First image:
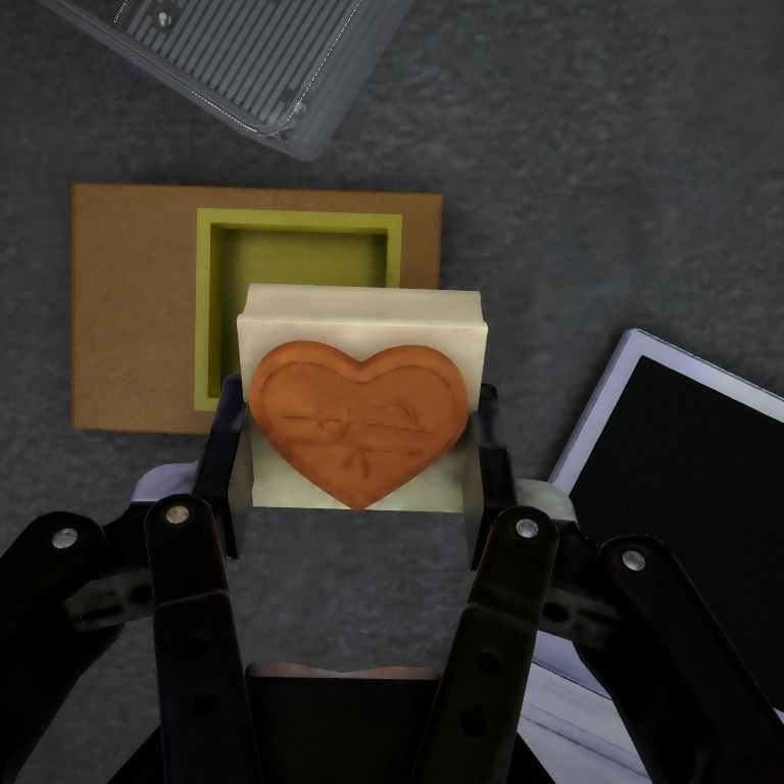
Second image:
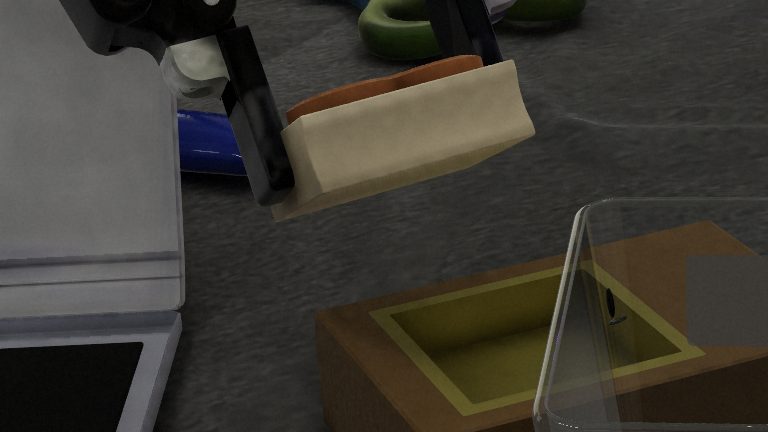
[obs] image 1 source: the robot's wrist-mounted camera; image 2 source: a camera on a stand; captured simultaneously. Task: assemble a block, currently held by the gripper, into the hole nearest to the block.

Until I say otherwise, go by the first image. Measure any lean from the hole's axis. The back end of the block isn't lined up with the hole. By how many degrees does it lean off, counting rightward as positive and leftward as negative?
+2°

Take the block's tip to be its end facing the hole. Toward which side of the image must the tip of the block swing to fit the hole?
Right

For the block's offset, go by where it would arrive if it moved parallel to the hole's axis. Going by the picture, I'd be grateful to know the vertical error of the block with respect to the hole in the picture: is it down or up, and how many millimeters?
Down, 17 mm

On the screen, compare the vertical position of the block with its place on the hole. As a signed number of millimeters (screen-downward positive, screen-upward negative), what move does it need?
-17 mm

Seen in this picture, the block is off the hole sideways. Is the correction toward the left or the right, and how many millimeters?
Toward the left, 23 mm

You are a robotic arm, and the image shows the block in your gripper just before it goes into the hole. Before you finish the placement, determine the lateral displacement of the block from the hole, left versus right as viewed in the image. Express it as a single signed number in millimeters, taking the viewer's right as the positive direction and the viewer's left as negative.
+23 mm

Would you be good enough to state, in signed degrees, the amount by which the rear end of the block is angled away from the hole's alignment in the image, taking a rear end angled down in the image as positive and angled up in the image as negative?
+28°

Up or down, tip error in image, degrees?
Up 28°

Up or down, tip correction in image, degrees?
Down 28°
